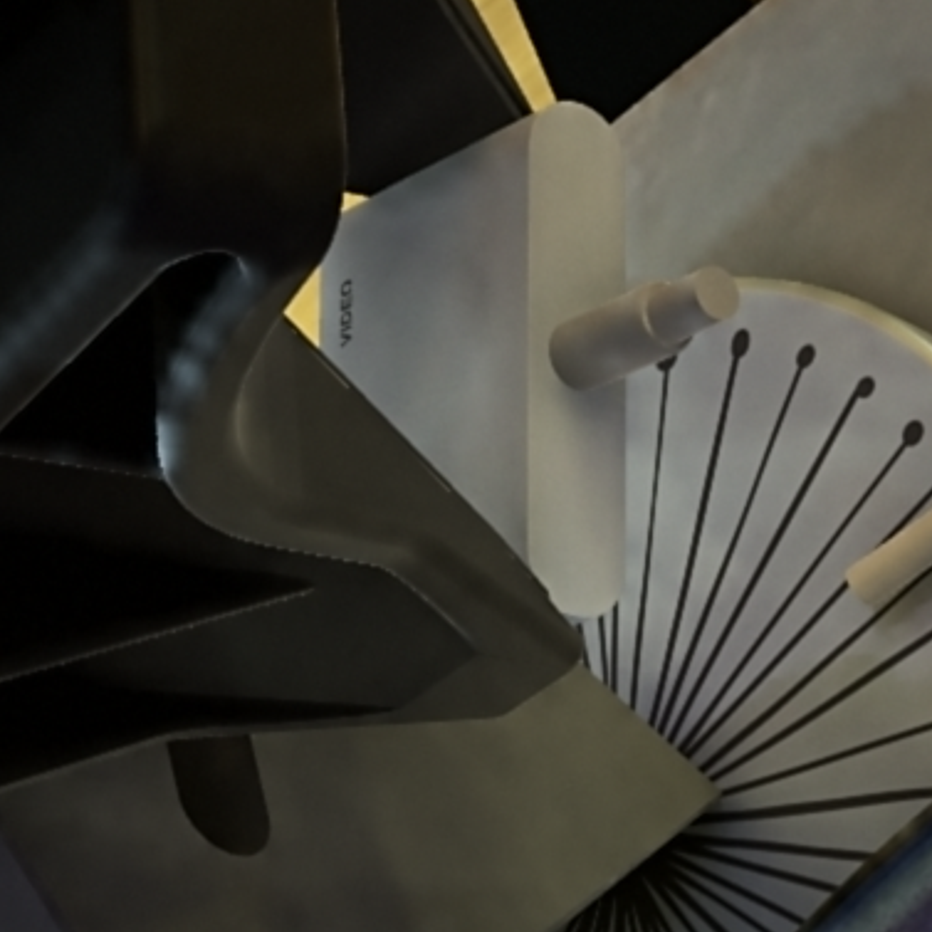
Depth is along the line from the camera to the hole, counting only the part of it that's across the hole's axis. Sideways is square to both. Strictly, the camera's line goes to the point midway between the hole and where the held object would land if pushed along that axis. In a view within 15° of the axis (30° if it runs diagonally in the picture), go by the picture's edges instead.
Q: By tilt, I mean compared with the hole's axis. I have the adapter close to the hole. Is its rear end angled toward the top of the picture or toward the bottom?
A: Bottom
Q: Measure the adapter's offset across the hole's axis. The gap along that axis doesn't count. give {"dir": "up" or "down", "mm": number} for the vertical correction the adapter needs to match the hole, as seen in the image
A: {"dir": "down", "mm": 3}
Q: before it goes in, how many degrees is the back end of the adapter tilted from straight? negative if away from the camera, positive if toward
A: +20°
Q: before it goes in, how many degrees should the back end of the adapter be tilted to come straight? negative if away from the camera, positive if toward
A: -20°
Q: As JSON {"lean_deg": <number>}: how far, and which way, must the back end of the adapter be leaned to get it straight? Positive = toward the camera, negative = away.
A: {"lean_deg": -20}
